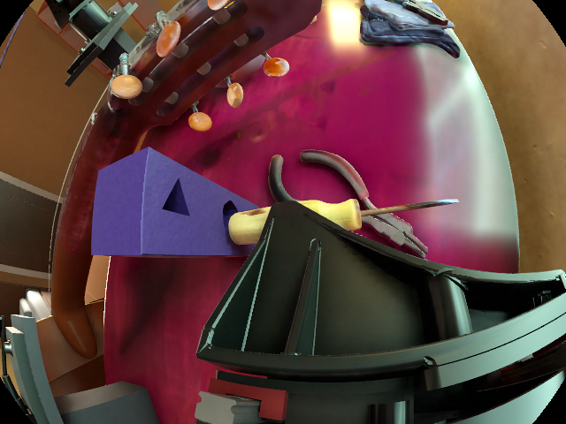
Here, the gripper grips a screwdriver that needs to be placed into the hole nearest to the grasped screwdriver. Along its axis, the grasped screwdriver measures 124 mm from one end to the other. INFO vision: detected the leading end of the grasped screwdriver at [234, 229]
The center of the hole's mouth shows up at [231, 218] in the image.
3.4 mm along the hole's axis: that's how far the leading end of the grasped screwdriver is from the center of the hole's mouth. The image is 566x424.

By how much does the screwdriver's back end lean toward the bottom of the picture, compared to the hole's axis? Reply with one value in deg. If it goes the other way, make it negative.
-0.4
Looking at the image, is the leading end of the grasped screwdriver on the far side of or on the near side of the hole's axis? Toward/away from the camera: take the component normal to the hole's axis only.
Near side
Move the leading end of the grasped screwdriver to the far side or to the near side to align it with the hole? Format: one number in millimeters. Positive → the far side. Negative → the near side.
+4.1
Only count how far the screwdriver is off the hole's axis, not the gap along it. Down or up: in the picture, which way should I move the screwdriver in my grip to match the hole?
up
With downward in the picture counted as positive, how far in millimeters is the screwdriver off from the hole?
+6.4 mm
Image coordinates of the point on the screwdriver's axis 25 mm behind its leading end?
[278, 224]
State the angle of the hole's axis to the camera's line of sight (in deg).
62.9
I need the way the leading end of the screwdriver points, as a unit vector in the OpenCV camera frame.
[-0.97, 0.13, 0.23]
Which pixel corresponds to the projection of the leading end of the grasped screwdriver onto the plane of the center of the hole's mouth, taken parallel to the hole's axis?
[229, 229]
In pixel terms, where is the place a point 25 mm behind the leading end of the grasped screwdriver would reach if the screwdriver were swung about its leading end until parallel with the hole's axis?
[278, 224]
